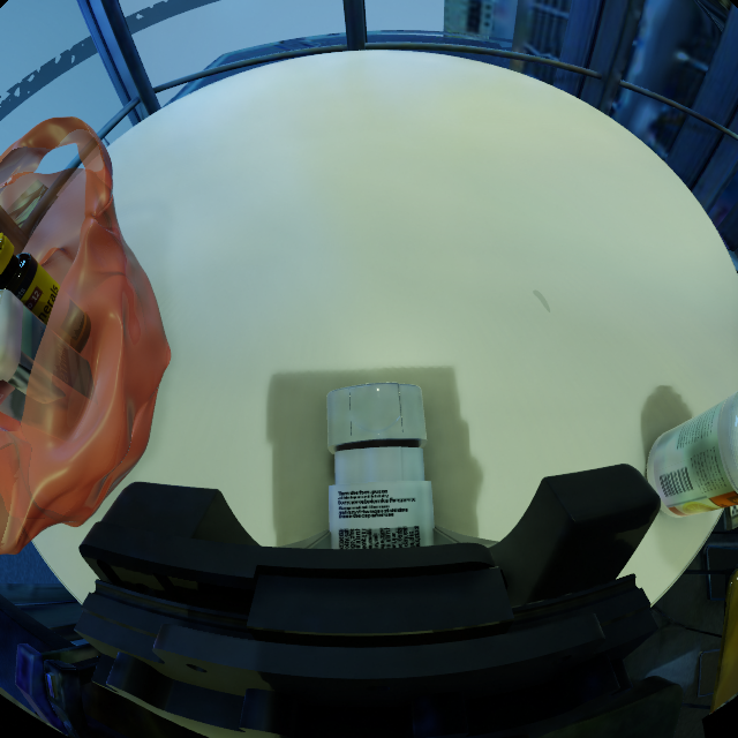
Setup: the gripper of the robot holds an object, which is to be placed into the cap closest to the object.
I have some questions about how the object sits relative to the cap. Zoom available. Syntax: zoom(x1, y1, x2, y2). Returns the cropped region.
zoom(270, 390, 450, 570)
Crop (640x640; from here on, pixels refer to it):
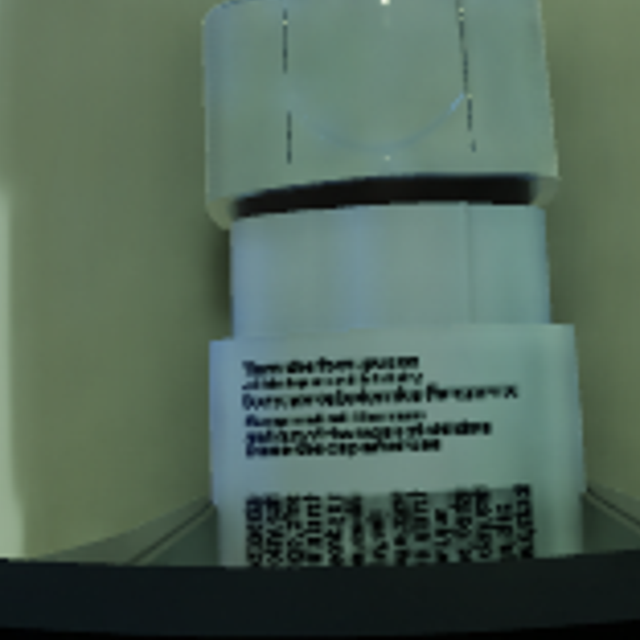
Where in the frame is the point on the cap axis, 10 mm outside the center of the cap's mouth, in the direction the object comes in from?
(389, 280)
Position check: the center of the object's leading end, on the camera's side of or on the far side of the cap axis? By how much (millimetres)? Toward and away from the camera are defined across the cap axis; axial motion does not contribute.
Unclear from this view: probably between 4.0 mm to the camera's side and 6.0 mm to the far side. A closer look or another angle would help.
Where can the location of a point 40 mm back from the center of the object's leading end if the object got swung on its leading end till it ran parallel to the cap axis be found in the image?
(409, 536)
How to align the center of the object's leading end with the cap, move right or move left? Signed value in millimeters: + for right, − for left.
-0.3
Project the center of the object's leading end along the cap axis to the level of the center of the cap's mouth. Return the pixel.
(386, 204)
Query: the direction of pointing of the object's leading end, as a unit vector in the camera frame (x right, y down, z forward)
[-0.03, -0.90, 0.43]
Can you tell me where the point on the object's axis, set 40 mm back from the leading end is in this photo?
(401, 537)
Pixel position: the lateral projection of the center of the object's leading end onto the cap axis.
(386, 226)
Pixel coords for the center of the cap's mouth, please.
(384, 205)
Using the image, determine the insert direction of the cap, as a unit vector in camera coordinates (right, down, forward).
[-0.06, -0.89, 0.44]
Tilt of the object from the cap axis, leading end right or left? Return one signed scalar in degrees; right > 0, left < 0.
2
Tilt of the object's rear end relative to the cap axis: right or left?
left
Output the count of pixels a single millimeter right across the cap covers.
7.7
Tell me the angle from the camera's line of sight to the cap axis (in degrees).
76 deg
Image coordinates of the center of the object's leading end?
(388, 226)
